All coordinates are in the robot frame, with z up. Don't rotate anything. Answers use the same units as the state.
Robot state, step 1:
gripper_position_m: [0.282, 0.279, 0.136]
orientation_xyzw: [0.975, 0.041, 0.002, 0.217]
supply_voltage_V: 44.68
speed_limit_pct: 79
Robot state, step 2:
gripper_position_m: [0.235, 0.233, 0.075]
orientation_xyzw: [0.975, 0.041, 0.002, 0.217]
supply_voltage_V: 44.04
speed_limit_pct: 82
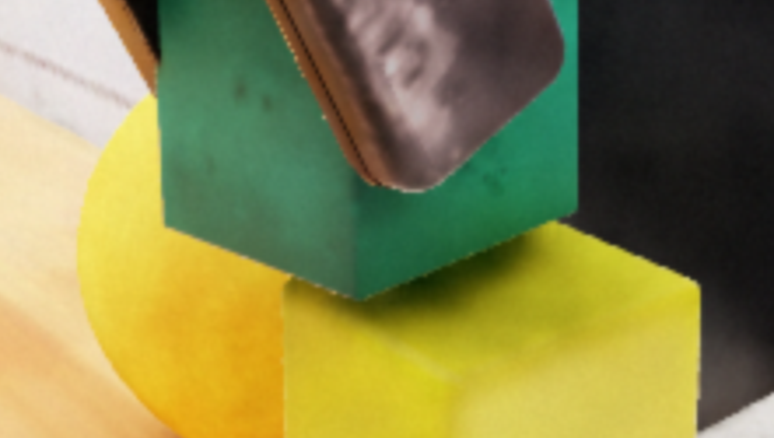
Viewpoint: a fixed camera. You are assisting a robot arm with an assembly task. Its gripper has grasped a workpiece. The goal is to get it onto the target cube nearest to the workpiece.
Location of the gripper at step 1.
[0.282, 0.279, 0.136]

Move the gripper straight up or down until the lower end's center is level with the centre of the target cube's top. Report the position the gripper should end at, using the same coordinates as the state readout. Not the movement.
[0.235, 0.233, 0.072]
